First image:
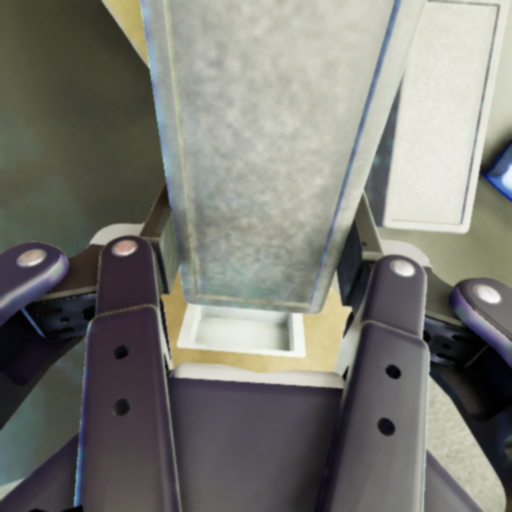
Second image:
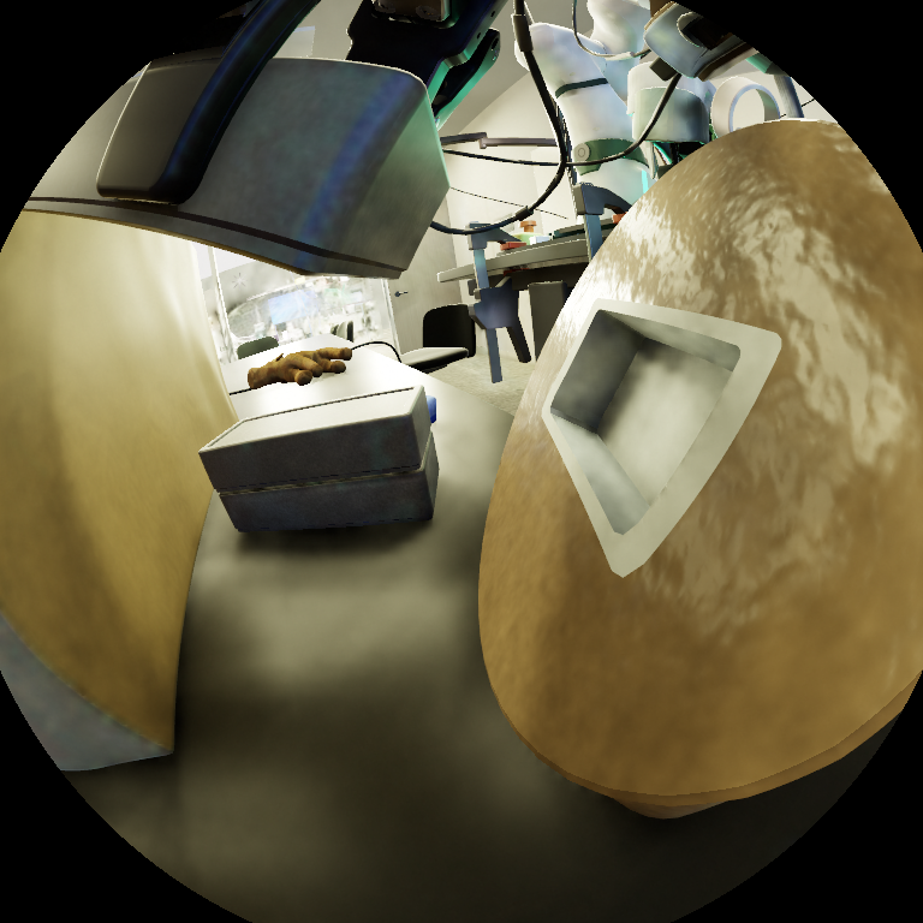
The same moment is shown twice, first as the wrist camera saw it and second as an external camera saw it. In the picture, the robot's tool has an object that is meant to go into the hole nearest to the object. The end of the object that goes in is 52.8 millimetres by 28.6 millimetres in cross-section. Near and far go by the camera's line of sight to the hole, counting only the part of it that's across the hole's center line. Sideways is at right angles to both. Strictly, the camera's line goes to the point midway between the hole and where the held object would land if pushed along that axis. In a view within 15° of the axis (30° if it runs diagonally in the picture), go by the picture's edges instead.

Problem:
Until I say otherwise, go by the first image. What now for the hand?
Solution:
Swing the object's back end 4° to the far side, pivoting on its leading end. Move the object 4 mm left and 15 mm to the far side. Then guide it straight in.
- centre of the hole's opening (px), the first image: (243, 323)
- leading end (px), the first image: (254, 283)
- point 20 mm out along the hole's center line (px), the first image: (245, 298)
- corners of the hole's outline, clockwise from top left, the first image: (198, 299), (292, 307), (294, 351), (187, 343)
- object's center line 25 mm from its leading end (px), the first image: (258, 237)
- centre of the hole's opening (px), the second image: (610, 388)
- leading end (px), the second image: (410, 211)
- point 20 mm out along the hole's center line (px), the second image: (514, 341)
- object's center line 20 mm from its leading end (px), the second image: (315, 182)
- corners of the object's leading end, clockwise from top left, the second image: (428, 73), (453, 186), (404, 281), (319, 277)
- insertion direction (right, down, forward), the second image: [0.93, 0.35, 0.15]
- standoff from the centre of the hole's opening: 46 mm
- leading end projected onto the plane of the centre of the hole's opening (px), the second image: (638, 315)
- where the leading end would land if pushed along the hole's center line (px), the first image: (249, 348)
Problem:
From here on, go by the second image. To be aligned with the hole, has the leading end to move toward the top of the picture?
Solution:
no
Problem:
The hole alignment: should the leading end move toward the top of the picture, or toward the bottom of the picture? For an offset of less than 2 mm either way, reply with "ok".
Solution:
down
